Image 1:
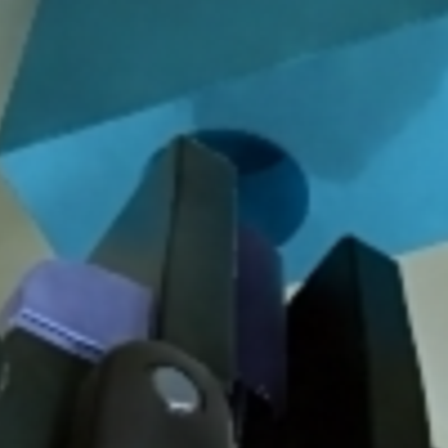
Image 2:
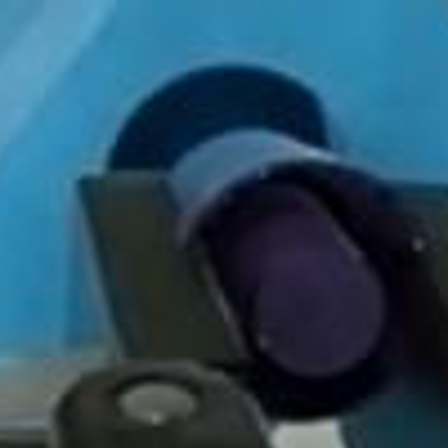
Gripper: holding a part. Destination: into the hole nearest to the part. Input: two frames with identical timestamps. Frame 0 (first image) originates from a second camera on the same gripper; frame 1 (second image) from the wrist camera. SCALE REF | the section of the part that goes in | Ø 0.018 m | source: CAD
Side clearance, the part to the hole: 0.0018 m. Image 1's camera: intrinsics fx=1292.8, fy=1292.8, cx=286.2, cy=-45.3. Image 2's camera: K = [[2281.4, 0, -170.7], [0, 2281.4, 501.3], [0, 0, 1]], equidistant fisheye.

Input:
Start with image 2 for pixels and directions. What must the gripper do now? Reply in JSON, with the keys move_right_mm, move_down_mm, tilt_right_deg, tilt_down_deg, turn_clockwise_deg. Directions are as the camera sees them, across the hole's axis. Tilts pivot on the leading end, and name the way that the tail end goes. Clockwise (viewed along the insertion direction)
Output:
{"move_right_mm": 0.1, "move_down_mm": -0.1, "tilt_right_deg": -3, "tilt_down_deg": 2, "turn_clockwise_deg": 0}
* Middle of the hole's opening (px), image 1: (223,197)
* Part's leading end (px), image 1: (219,266)
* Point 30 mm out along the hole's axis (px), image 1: (208,389)
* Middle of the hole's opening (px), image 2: (232,192)
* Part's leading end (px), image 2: (248,227)
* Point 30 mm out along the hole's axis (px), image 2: (282,284)
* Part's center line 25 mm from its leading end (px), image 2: (311,301)
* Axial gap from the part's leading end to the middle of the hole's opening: 12.0 mm
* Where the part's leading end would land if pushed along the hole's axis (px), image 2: (230,193)
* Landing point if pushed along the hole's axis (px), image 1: (224,197)
